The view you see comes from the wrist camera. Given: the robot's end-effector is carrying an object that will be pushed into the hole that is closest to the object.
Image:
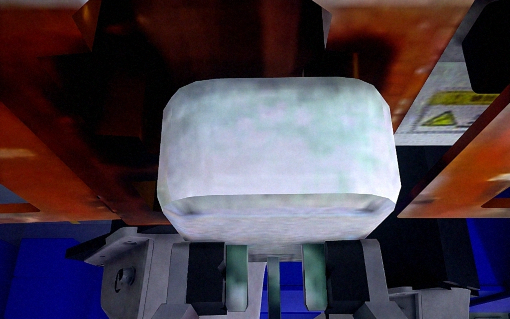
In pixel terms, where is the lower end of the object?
(272, 142)
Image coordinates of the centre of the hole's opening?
(217, 101)
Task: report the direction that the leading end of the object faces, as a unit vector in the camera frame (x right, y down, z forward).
[-0.01, -0.92, 0.39]
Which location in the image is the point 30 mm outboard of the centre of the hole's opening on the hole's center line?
(212, 191)
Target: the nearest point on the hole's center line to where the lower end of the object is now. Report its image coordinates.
(215, 135)
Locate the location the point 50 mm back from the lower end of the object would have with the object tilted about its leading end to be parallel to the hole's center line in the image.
(275, 313)
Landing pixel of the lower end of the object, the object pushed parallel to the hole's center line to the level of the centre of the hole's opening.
(271, 108)
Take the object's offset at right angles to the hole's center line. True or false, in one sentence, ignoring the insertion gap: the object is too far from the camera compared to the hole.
True, it is too far from the camera.
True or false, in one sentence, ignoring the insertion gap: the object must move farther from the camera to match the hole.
False, it must not move farther from the camera.
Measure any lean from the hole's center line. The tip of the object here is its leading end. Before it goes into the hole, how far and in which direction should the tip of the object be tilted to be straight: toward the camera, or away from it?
1.8° away from the camera
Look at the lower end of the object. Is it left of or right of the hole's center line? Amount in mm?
Right, 17 mm
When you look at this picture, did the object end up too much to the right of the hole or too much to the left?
right
